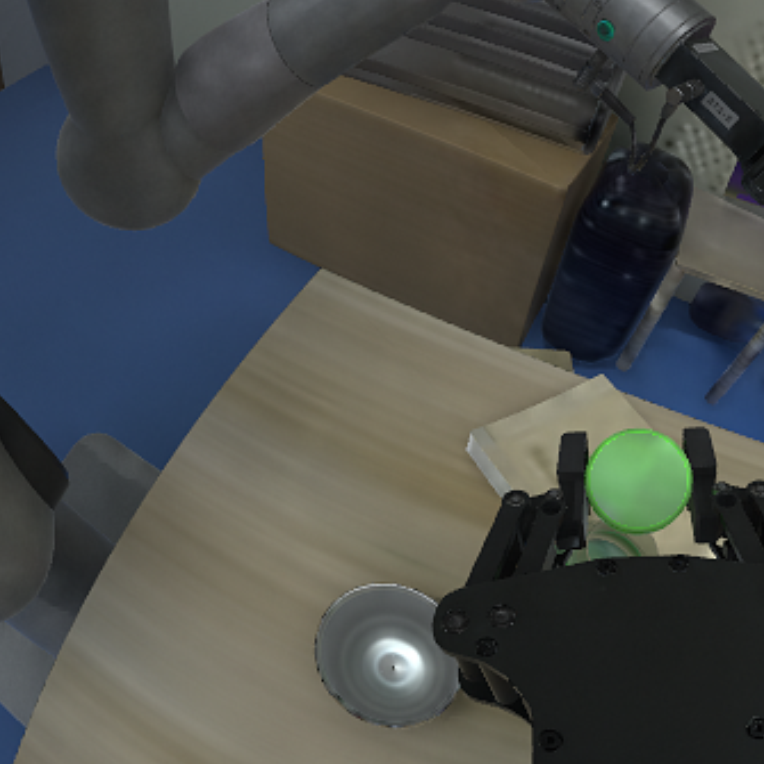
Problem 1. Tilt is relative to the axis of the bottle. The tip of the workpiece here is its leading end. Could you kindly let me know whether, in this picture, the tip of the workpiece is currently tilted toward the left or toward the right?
The tip is tilted toward the right.
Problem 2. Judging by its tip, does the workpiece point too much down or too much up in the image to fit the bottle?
up
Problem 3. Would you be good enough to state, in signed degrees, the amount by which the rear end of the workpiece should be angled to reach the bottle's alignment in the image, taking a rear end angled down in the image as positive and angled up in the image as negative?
-23°
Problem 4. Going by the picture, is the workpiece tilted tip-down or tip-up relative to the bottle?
tip-up
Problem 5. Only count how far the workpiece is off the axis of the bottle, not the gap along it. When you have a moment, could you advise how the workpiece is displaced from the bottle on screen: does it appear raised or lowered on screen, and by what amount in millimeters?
Raised, 15 mm
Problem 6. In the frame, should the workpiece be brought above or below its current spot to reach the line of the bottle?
Below
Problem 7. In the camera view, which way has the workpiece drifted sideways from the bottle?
To the left
